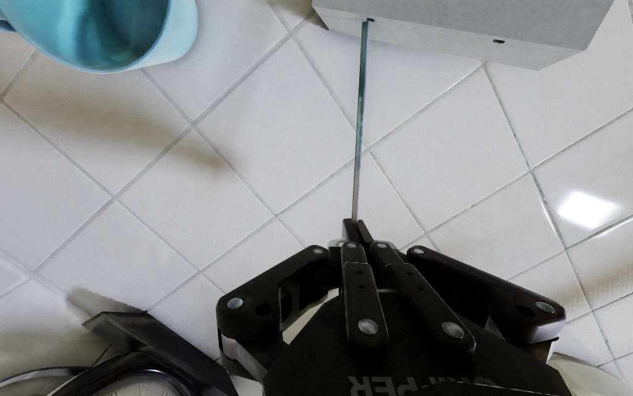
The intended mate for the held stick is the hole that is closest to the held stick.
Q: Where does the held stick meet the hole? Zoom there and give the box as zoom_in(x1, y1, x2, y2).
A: zoom_in(310, 0, 410, 100)
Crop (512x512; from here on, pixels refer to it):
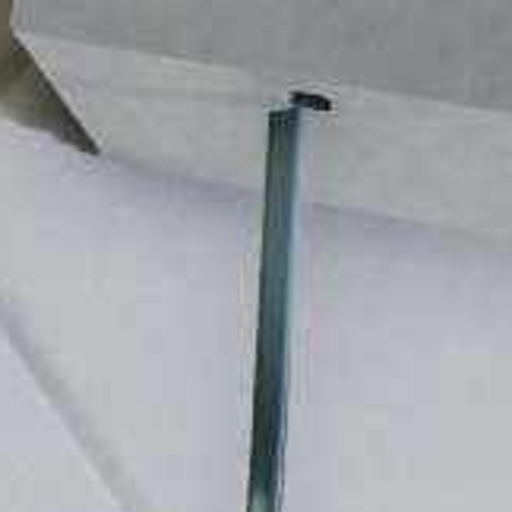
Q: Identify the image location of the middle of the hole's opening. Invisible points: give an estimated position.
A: (306,100)
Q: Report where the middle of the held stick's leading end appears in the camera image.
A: (286,115)
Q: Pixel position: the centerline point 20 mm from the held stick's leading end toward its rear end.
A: (276,293)
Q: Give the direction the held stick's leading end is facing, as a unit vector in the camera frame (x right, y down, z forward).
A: [0.03, -0.99, -0.12]
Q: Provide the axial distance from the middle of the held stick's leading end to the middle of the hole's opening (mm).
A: 1.3
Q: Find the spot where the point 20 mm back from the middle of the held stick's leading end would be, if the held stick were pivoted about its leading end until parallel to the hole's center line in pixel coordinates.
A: (235,300)
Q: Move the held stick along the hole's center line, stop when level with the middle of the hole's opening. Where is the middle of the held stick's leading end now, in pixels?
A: (290,103)
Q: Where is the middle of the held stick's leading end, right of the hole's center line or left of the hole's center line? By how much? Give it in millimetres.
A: 1.8 mm left
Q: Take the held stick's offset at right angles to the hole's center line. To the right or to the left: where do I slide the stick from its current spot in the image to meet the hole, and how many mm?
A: To the right, 1.8 mm
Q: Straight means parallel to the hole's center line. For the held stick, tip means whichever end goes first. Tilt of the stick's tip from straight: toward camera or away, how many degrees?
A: Away, 13°
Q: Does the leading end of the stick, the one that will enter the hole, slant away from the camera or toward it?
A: away
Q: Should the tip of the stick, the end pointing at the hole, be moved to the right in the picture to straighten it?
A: Yes
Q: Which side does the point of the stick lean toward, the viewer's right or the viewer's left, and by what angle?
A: The viewer's left, 13°
